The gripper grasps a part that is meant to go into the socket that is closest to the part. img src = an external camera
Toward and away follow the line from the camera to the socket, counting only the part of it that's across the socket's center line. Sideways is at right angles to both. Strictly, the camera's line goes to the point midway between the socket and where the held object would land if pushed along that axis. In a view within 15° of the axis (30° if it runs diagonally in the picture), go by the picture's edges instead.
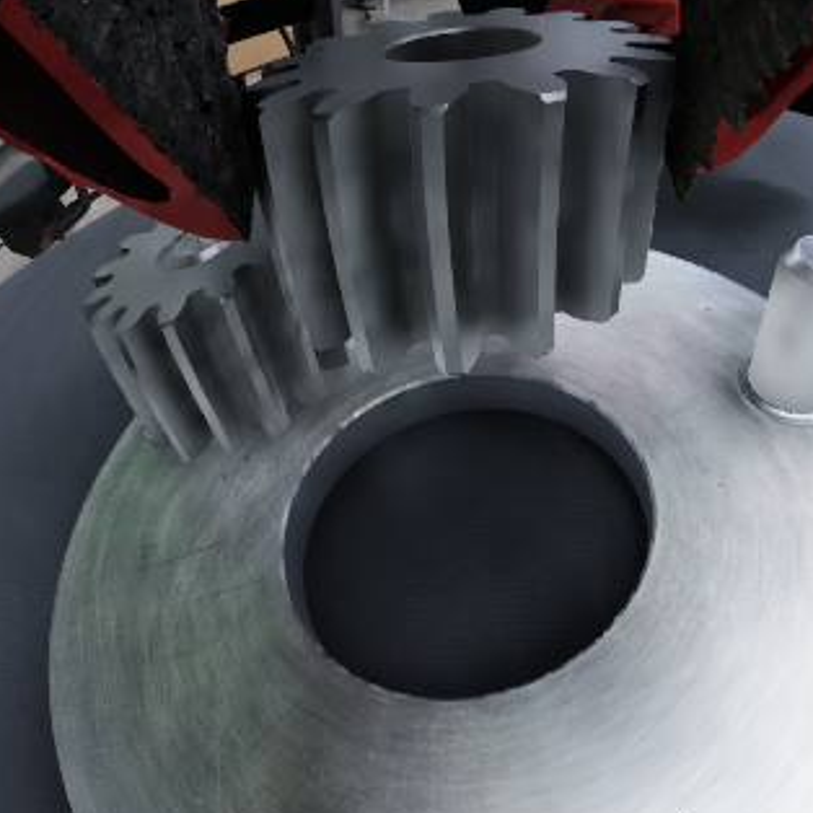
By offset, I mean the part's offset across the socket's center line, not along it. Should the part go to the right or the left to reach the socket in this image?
The left

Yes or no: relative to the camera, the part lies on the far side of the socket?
Yes

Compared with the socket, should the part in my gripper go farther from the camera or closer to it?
It should go closer to the camera.
